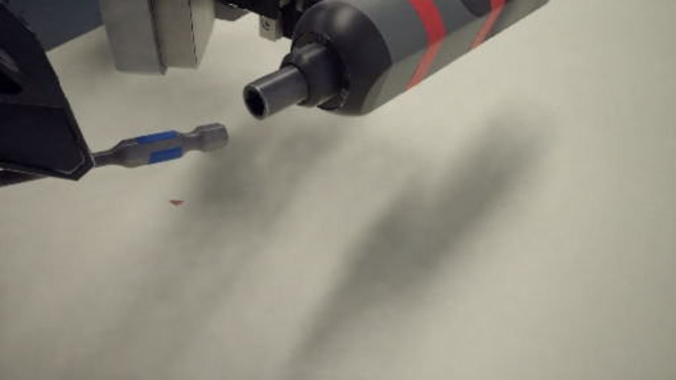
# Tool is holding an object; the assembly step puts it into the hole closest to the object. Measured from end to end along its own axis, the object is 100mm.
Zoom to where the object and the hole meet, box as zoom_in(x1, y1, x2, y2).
zoom_in(110, 40, 290, 220)
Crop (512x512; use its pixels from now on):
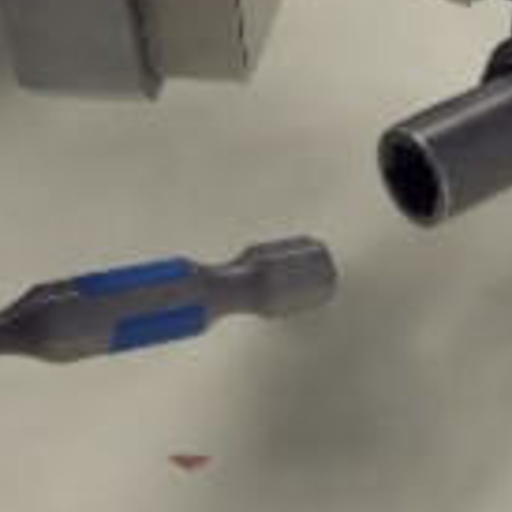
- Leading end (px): (326,269)
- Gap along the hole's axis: 0.76 cm
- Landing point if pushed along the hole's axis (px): (388,238)
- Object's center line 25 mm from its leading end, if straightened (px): (90,390)
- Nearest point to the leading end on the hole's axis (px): (346,211)

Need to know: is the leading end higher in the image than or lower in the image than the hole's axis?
Lower

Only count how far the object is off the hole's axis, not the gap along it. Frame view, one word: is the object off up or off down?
down

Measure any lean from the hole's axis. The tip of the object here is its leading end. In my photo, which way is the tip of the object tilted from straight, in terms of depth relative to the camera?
Toward the camera

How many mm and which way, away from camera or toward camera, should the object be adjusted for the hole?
8.7 mm toward the camera.

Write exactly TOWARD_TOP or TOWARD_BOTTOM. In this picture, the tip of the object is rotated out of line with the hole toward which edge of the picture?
TOWARD_BOTTOM
